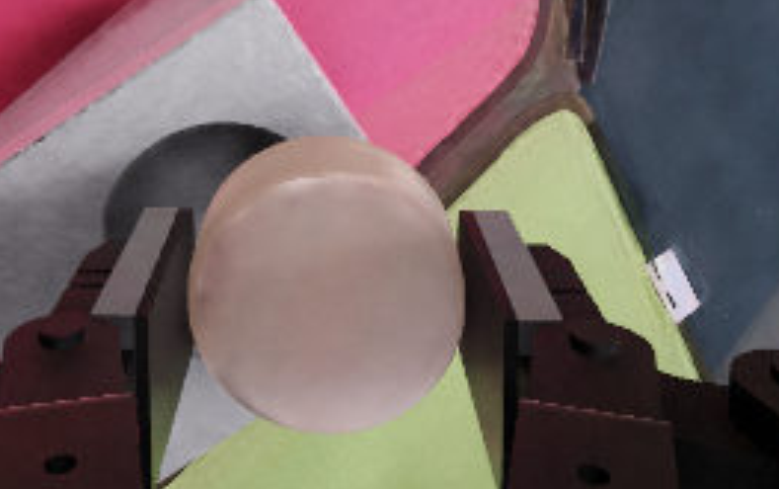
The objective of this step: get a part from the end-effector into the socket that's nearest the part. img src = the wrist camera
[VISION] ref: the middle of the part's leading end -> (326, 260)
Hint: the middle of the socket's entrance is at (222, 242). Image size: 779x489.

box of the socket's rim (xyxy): [98, 122, 345, 359]
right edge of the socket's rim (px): (343, 221)
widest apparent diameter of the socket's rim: 248 px
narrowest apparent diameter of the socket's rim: 235 px
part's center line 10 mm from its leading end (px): (325, 288)
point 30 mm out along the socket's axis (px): (226, 326)
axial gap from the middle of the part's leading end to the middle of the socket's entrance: 14.3 mm
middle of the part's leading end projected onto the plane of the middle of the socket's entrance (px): (316, 225)
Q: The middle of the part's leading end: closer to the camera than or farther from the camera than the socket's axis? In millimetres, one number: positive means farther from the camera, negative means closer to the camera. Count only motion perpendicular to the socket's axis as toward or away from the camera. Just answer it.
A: -0.1
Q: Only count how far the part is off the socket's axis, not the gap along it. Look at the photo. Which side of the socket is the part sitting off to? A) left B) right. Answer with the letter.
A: B
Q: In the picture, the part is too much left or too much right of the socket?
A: Too much right
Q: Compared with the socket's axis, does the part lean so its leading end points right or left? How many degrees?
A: 7 degrees right
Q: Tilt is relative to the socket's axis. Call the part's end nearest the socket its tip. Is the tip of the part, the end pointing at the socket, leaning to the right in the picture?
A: Yes
